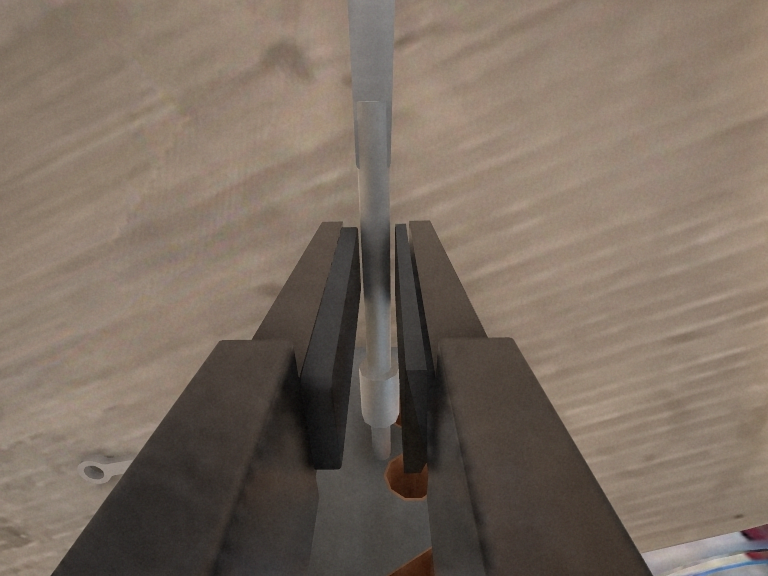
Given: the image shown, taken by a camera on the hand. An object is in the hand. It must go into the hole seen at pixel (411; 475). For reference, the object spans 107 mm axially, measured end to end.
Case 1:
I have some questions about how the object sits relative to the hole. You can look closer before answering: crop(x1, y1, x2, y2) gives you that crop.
crop(240, 340, 460, 560)
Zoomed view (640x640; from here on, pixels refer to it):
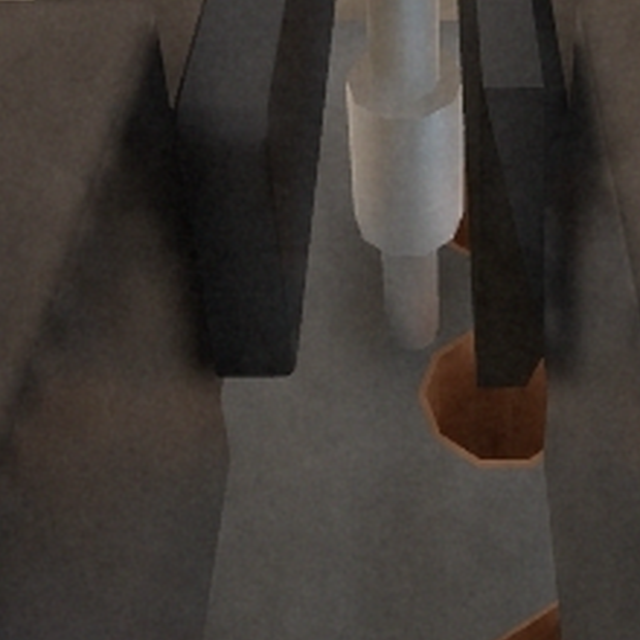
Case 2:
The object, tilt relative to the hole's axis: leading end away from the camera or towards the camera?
away
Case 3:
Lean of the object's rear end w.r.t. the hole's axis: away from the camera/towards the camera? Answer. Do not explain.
towards
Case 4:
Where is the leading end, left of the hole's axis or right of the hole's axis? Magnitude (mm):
7.9 mm left
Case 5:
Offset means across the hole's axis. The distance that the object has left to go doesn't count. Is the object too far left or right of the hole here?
left
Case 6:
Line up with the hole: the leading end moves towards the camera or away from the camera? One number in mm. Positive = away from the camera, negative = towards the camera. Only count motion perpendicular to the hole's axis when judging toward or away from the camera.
-5.6
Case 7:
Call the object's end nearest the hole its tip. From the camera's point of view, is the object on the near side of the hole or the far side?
The far side.
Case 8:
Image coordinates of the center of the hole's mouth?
(499, 393)
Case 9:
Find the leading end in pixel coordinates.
(411, 327)
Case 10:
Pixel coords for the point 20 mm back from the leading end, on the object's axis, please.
(408, 171)
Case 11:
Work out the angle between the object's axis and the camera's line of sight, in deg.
36
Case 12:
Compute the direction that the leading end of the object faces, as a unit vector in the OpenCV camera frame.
[0.01, 0.87, 0.50]
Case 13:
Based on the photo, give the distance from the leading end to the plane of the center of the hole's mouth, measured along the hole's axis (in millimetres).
1.4
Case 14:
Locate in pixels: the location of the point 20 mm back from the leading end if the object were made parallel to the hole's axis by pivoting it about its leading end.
(410, 153)
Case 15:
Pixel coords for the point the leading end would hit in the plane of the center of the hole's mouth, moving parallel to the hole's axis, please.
(412, 338)
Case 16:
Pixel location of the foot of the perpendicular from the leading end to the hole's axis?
(499, 382)
